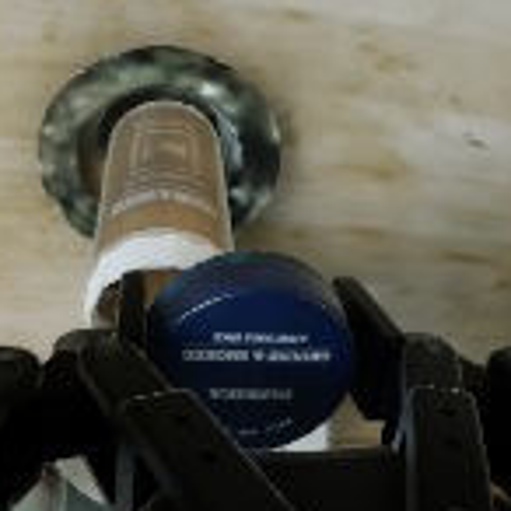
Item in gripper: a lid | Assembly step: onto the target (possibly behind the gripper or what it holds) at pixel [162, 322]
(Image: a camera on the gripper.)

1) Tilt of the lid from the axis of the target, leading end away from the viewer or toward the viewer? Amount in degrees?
10.0 deg away
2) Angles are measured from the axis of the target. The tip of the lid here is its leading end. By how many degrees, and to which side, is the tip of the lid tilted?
2.8° to the left
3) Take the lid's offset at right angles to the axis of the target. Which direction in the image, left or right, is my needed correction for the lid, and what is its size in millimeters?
Left, 21.6 mm
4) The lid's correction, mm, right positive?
-21.6 mm
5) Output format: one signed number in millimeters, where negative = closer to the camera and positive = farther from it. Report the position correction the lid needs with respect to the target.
13.5
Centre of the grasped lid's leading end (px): [243, 340]
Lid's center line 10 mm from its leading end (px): [249, 364]
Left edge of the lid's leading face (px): [141, 349]
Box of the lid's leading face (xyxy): [141, 249, 343, 415]
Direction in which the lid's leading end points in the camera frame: [-0.02, -0.47, 0.88]
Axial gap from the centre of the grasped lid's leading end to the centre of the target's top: 22.0 mm
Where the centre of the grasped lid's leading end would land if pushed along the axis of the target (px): [236, 283]
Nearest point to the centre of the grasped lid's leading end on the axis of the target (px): [162, 380]
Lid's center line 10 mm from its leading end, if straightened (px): [247, 370]
